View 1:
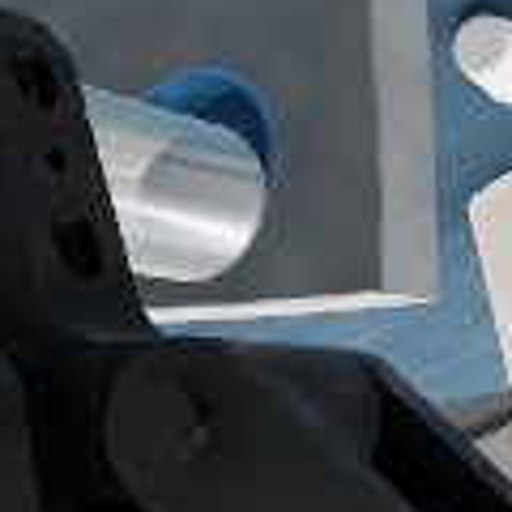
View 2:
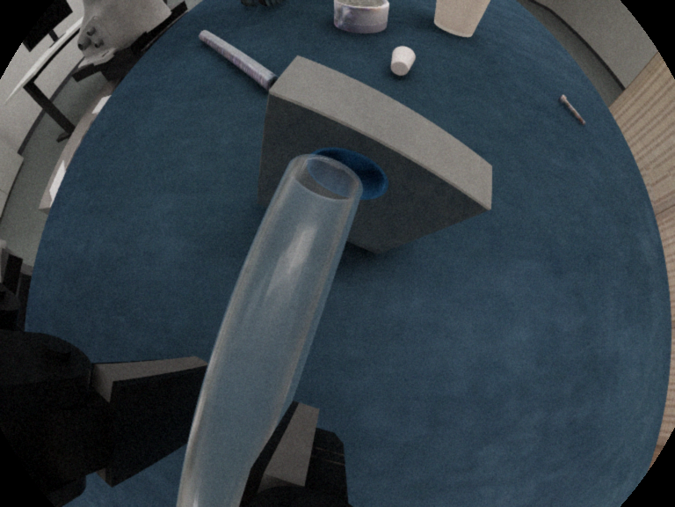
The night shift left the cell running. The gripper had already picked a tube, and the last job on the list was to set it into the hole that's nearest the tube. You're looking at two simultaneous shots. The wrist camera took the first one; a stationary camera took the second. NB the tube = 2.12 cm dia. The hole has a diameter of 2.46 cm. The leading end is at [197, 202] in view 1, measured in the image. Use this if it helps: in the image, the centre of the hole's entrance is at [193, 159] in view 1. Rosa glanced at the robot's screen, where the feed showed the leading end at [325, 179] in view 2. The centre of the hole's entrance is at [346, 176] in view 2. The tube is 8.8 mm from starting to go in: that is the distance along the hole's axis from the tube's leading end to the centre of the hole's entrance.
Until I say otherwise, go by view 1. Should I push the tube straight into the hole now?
No. Shift the tube 5.6 mm up in the image and 8.5 mm away from the camera. Then guide it straight in.
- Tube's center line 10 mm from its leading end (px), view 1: [155, 193]
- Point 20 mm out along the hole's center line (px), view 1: [109, 136]
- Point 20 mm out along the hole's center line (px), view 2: [325, 233]
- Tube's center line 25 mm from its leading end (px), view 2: [290, 266]
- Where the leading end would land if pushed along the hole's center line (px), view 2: [335, 154]
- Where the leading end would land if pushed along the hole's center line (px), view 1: [232, 210]
